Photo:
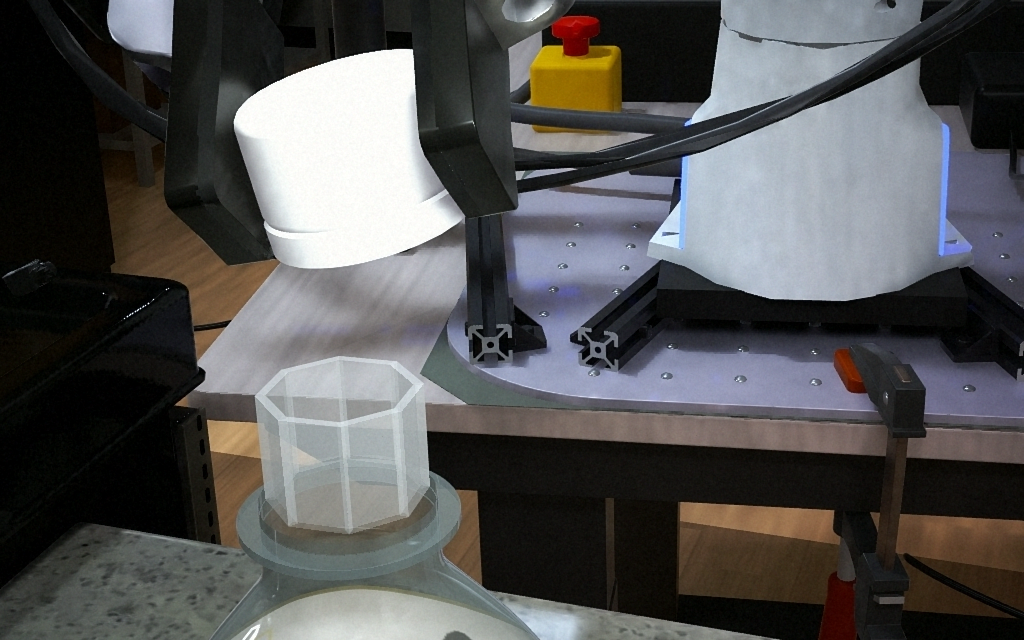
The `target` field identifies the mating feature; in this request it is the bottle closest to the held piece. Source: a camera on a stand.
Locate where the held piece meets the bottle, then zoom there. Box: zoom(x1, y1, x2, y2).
zoom(150, 60, 650, 560)
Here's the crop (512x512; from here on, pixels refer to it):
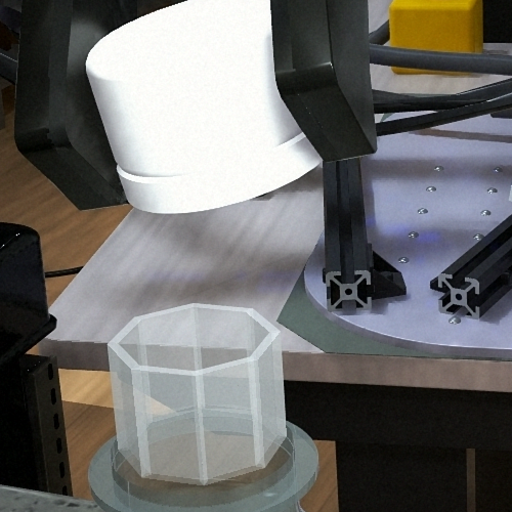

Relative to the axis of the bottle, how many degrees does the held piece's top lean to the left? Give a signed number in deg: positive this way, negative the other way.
+13.0

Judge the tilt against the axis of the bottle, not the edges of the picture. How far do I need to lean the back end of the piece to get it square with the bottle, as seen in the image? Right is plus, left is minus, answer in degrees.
13.0°

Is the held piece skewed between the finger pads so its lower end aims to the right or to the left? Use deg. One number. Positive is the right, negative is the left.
+0.1

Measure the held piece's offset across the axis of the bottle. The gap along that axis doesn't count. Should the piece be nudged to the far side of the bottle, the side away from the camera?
Yes

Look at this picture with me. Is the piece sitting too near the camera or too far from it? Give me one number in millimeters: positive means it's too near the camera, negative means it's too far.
+0.9 mm
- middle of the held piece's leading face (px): (232, 165)
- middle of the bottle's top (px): (194, 337)
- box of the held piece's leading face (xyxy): [126, 120, 337, 215]
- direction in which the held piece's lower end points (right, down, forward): [0.25, 0.88, 0.41]
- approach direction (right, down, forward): [0.03, 0.92, 0.39]
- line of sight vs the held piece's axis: 70.8°
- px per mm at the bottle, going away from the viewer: 3.0
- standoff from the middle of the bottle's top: 25.2 mm
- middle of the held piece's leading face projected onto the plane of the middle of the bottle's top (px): (243, 336)
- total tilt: 13.0°
